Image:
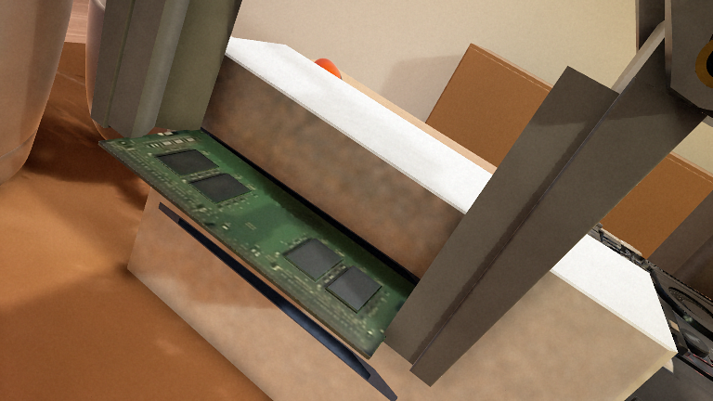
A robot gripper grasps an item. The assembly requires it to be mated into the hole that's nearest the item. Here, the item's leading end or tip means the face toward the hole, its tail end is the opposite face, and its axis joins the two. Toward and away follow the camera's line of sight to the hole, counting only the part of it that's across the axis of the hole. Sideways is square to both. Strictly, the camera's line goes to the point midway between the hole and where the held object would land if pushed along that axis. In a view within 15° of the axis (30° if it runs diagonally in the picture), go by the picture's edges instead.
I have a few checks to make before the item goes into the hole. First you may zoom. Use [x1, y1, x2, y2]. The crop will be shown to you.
[140, 41, 500, 401]
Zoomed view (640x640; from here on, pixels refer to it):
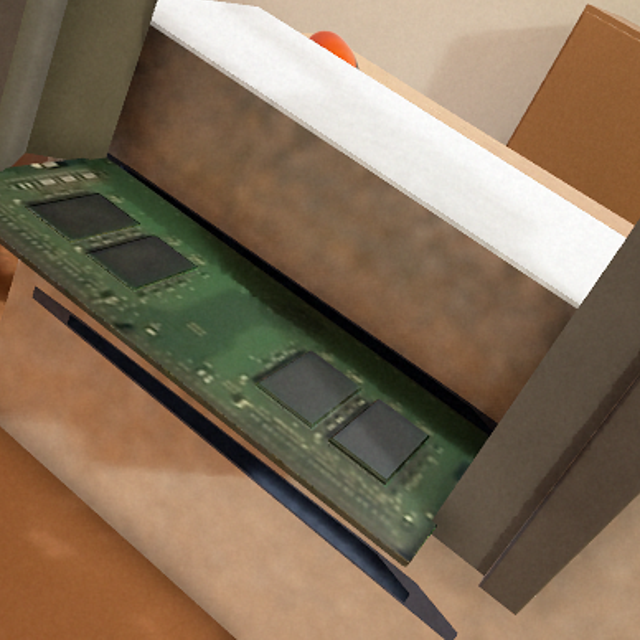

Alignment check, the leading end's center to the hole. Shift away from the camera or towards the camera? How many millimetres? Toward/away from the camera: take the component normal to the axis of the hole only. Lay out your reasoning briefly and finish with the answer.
Leading end at (285, 289), hole at (299, 297)
Gap along the axis ≈ 4.6 mm
Pushed straight in, it lands at (302, 282)
Its miss has a component of 8.9 px towards the camera
Scale that way ≈ 5.73 px/mm
Offset = 8.9 / 5.73 = 1.6 mm
Answer: 1.6 mm away

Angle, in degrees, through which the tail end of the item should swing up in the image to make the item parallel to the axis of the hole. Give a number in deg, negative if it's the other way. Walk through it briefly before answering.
Leading end at (285, 289)
20 mm back along its center line: (193, 330)
If it were straight, that would be at (191, 329)
The difference has a component of 1.8 px down in the image
At about 8.62 px/mm, that's 1.8 / 8.62 = 0.2 mm
Its tail end leans asin(0.2 / 20) = 1° that way, so its leading end points up in the image
Answer: 1
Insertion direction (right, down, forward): [0.44, -0.23, 0.87]
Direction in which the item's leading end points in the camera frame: [0.43, -0.23, 0.87]
